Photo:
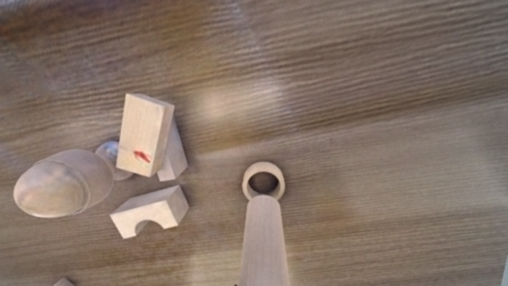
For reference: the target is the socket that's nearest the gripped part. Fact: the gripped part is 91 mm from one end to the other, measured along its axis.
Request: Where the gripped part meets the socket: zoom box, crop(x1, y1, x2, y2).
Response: crop(180, 116, 350, 286)
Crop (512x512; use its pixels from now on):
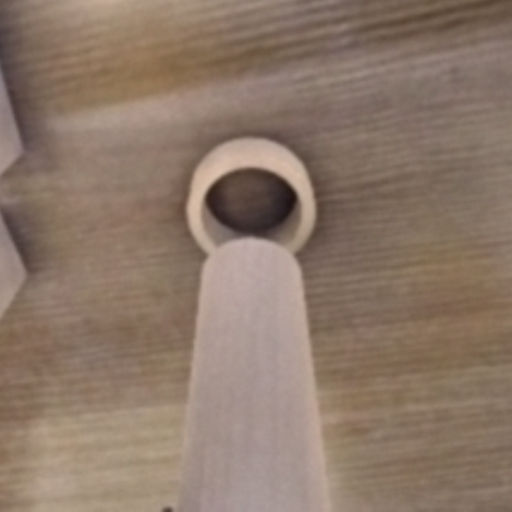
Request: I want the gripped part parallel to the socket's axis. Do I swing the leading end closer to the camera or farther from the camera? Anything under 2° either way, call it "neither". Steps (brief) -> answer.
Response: Leading end at (251, 277)
50 mm back along its center line: (252, 441)
If it were straight, that would be at (253, 419)
The difference has a component of 23.6 px farther from the camera
At about 3.58 px/mm, that's 23.6 / 3.58 = 6.6 mm
Its rear end leans asin(6.6 / 50) = 8° that way, so its leading end points closer to the camera
Final answer: farther
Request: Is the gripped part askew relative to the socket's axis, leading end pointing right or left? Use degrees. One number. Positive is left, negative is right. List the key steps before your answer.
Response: Leading end at (251, 277)
50 mm back along its center line: (252, 441)
If it were straight, that would be at (253, 419)
The difference has a component of 2.2 px left
At about 4.55 px/mm, that's 2.2 / 4.55 = 0.5 mm
Its rear end leans asin(0.5 / 50) = 1° that way, so its leading end points right
Final answer: -1
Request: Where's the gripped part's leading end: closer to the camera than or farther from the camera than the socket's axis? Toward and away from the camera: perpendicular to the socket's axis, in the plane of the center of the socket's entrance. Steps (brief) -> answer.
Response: Leading end at (251, 277), socket at (251, 213)
Gap along the axis ≈ 14.7 mm
Pushed straight in, it lands at (251, 250)
Its miss has a component of 36.5 px farther from the camera
Scale that way ≈ 2.7 px/mm
Offset = 36.5 / 2.7 = 13.5 mm
Final answer: farther
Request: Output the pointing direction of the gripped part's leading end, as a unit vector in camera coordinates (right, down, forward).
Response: [0.05, -0.40, 0.92]
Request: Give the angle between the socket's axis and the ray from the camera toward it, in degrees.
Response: 29
